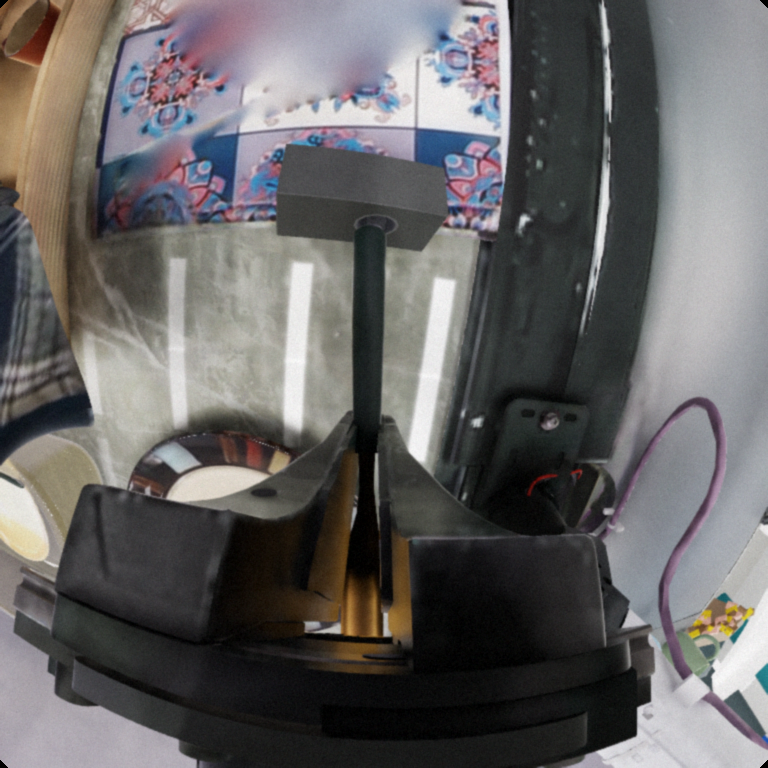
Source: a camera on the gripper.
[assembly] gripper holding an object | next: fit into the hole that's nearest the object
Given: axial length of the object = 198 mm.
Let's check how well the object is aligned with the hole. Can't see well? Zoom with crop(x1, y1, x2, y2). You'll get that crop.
crop(290, 130, 470, 310)
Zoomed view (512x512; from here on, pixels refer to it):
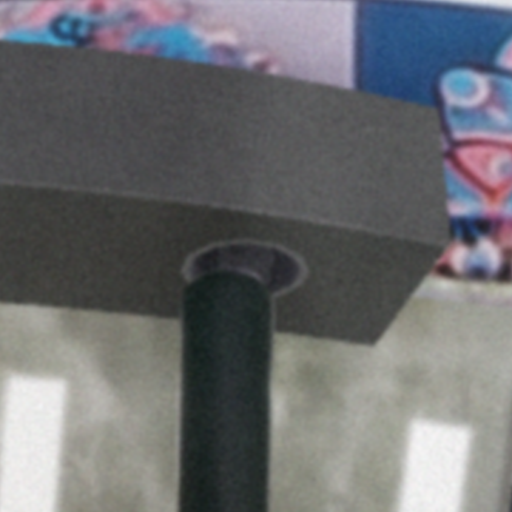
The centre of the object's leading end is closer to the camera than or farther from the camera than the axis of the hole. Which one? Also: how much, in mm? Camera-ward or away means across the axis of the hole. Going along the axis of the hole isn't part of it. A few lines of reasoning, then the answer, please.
Leading end at [227, 278], hole at [244, 271]
Gap along the axis ≈ 8.5 mm
Pushed straight in, it lands at [229, 232]
Its miss has a component of 38.6 px closer to the camera
Scale that way ≈ 3.6 px/mm
Offset = 38.6 / 3.6 = 10.7 mm
So: 10.7 mm closer
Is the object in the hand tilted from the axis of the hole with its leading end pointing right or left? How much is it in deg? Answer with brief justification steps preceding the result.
Leading end at [227, 278]
30 mm back along its center line: [223, 464]
If it were straight, that would be at [222, 464]
The difference has a component of 0.7 px right
At about 7.46 px/mm, that's 0.7 / 7.46 = 0.1 mm
Its tail end leans asin(0.1 / 30) = 0° that way
So: 0 degrees
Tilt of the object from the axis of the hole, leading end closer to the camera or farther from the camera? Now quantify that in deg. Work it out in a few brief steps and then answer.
Leading end at [227, 278]
30 mm back along its center line: [223, 464]
If it were straight, that would be at [222, 464]
The difference has a component of 0.7 px closer to the camera
At about 2.89 px/mm, that's 0.7 / 2.89 = 0.2 mm
Its tail end leans asin(0.2 / 30) = 0° that way
So: 0 degrees
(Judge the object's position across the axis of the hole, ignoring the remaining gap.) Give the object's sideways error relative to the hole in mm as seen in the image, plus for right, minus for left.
-2.5 mm
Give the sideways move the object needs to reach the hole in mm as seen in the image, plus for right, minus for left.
+2.5 mm
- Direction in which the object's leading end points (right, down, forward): [0.01, -0.99, 0.16]
